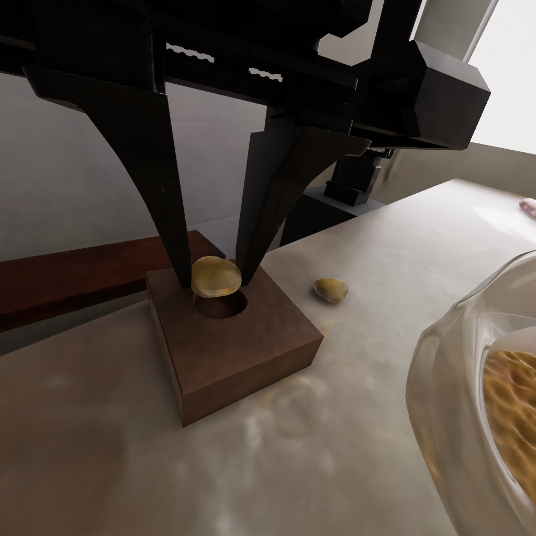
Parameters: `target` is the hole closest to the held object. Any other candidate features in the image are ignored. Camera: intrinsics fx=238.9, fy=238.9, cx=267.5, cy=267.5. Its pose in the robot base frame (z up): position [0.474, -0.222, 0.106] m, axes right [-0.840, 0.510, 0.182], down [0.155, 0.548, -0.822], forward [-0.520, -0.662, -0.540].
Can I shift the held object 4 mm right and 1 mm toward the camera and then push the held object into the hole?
Not yet. Tilt the held object's back end 9° toward the camera, pivoting on its leading end. Then make that move, and slide it straight in.
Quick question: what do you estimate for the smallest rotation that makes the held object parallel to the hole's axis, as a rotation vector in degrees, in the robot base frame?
[-9, 2, 0]
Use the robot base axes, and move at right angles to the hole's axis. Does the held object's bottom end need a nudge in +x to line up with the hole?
No
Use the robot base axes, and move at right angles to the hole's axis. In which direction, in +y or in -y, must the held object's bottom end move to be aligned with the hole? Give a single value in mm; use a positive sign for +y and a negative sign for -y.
3
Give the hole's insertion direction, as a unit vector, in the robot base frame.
[0.00, 0.00, -1.00]
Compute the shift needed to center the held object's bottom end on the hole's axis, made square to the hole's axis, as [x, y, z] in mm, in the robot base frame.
[-2.6, 2.8, 0.0]
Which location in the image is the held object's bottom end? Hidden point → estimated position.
(212, 284)
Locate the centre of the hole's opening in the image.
(218, 297)
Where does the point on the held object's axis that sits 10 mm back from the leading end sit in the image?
(213, 266)
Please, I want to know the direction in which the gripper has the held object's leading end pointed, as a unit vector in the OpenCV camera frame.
[-0.13, 0.90, 0.42]
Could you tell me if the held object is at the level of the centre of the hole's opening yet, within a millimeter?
No
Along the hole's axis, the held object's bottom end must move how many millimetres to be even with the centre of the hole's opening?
7 mm
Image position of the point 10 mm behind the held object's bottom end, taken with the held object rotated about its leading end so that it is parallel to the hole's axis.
(213, 268)
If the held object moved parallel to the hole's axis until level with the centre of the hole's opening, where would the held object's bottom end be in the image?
(211, 294)
